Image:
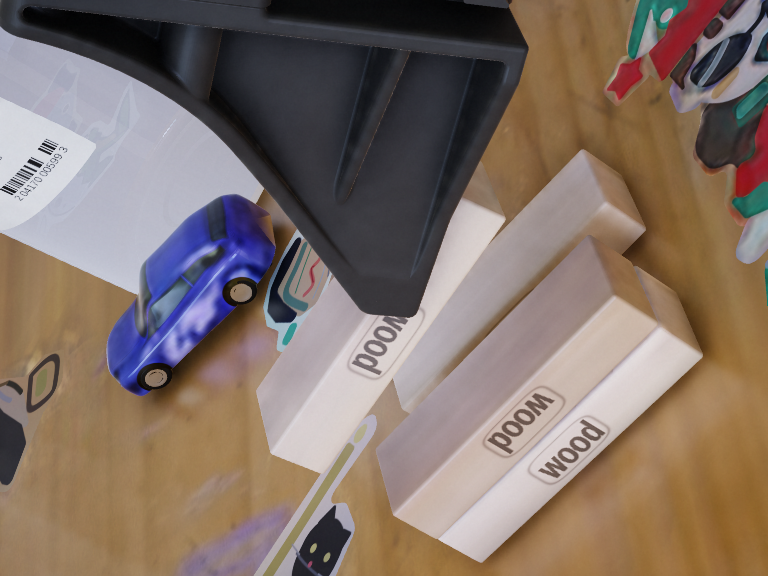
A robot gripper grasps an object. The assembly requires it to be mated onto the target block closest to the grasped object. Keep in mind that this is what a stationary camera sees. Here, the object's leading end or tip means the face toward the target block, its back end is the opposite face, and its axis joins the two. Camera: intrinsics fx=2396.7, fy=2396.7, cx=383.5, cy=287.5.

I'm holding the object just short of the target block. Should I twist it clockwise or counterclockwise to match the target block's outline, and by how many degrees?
Clockwise, 2 degrees.
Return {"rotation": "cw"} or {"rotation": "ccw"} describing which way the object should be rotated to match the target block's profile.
{"rotation": "cw"}
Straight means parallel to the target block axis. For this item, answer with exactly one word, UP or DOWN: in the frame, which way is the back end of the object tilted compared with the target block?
DOWN
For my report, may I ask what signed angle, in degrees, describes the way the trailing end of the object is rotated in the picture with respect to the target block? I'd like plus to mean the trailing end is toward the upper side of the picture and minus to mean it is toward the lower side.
-7°
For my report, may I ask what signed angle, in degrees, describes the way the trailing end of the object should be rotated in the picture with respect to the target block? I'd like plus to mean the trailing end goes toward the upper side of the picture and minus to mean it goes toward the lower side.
+7°
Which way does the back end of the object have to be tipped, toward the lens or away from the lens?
Toward the lens
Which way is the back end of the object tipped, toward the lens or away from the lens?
Away from the lens
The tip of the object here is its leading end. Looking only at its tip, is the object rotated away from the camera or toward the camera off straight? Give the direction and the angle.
Toward the camera, 4°
